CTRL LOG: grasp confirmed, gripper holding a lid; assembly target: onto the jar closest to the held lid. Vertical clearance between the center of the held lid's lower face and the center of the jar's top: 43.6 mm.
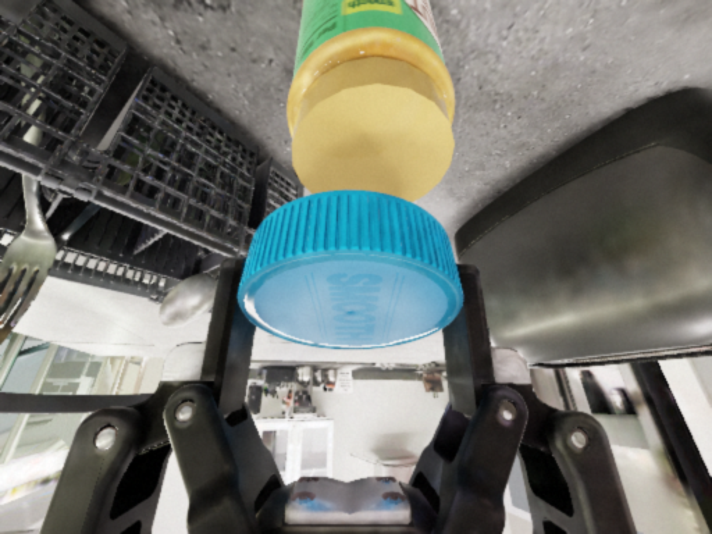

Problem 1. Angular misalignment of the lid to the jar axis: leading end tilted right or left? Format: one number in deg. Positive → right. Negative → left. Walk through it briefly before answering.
Leading end at [351, 265]
20 mm back along its center line: [350, 314]
If it were straight, that would be at [351, 317]
The difference has a component of 0.4 px left
At about 2.96 px/mm, that's 0.4 / 2.96 = 0.1 mm
Its back end leans asin(0.1 / 20) = 0° that way
So: 0
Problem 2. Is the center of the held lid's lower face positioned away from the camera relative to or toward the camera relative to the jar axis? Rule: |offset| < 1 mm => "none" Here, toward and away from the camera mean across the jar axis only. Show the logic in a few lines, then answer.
Leading end at [351, 265], jar at [371, 164]
Gap along the axis ≈ 43.6 mm
Pushed straight on, it lands at [351, 176]
Its miss has a component of 10.8 px away from the camera
Scale that way ≈ 1.73 px/mm
Offset = 10.8 / 1.73 = 6.2 mm
So: Away
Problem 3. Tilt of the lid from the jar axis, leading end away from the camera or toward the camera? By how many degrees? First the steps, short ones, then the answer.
If it were straight, the lid would be seen about 64° from end-on
It's seen about 55° from end-on
Its back end leans 64 - 55 = 9° toward the camera, so its leading end points away from the camera
So: Away, 9°
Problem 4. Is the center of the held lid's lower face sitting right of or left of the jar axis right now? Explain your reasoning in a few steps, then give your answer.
Leading end at [351, 265], jar at [371, 164]
Gap along the axis ≈ 43.6 mm
Pushed straight on, it lands at [351, 176]
Its miss has a component of 21.1 px left
Scale that way ≈ 2.32 px/mm
Offset = 21.1 / 2.32 = 9.1 mm
So: Left
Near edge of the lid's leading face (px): [344, 189]
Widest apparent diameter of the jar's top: 163 px
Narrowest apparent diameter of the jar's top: 127 px
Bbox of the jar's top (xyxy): [290, 84, 453, 212]
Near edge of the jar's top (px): [373, 83]
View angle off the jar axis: 44°
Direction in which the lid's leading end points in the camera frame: [0.00, -0.82, 0.57]
